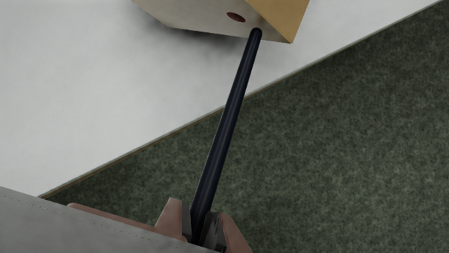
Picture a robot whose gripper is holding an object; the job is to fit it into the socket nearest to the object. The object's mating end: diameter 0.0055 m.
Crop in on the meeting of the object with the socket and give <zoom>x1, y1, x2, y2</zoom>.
<zoom>190, 0, 300, 110</zoom>
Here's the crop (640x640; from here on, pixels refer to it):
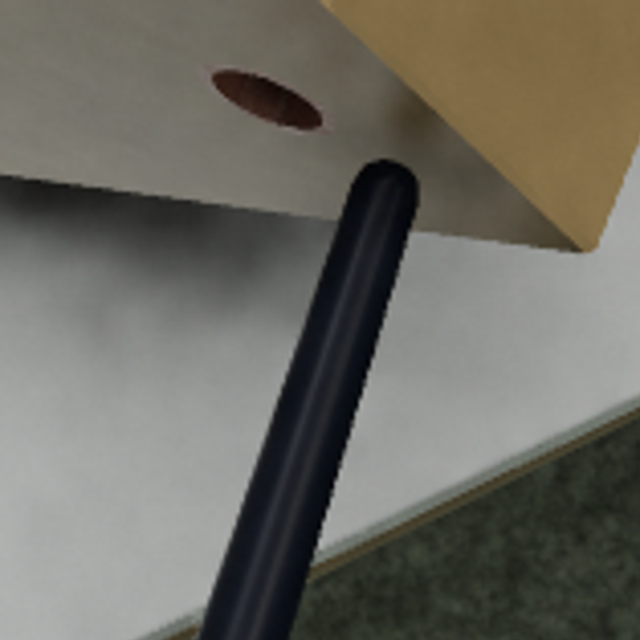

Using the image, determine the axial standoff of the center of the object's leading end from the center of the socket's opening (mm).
0.8 mm

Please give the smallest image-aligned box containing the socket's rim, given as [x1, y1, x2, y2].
[212, 70, 322, 129]

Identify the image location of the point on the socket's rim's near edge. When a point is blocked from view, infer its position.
(273, 81)

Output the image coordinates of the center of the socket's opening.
(267, 100)

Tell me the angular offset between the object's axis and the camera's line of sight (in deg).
73°

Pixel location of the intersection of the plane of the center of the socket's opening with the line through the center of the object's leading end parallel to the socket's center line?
(399, 151)

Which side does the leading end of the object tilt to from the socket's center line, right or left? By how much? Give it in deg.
left, 5°

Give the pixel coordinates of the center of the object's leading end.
(394, 163)

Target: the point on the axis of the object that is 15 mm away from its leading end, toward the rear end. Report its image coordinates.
(321, 393)
